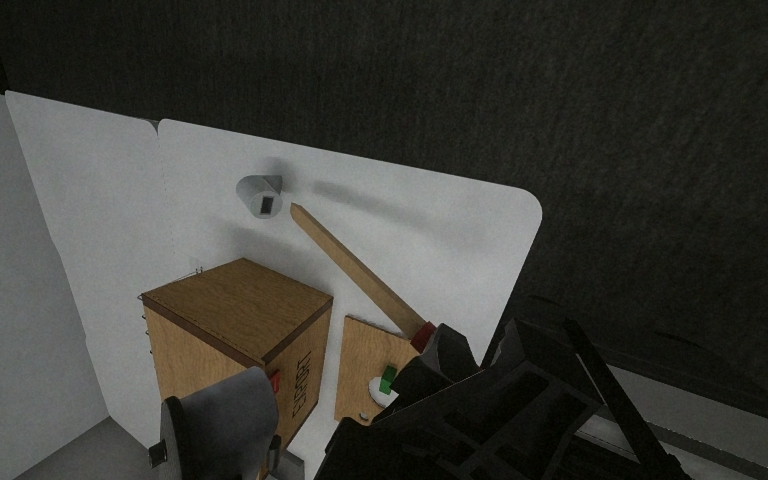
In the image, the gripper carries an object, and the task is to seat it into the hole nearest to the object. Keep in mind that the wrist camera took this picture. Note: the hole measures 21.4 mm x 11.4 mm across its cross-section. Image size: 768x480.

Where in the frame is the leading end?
x=291, y=207
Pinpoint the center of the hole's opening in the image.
x=266, y=205
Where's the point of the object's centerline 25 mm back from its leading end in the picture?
x=301, y=217
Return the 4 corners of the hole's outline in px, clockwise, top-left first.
x=263, y=197, x=273, y=197, x=270, y=213, x=260, y=213
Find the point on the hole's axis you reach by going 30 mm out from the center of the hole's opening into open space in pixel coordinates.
x=278, y=218
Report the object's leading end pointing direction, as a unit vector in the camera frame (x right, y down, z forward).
[-0.68, -0.54, 0.49]
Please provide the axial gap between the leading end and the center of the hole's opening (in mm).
21.5
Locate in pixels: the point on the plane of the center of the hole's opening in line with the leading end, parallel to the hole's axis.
x=283, y=198
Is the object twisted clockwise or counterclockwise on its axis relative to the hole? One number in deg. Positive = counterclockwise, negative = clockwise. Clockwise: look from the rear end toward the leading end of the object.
5
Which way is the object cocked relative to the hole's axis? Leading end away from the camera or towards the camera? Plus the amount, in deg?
0 degrees
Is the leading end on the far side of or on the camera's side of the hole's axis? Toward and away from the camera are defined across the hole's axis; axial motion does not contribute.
far side
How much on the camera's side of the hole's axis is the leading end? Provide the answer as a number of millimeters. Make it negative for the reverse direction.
-6.1
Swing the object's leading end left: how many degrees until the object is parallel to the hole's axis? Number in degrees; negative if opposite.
-1
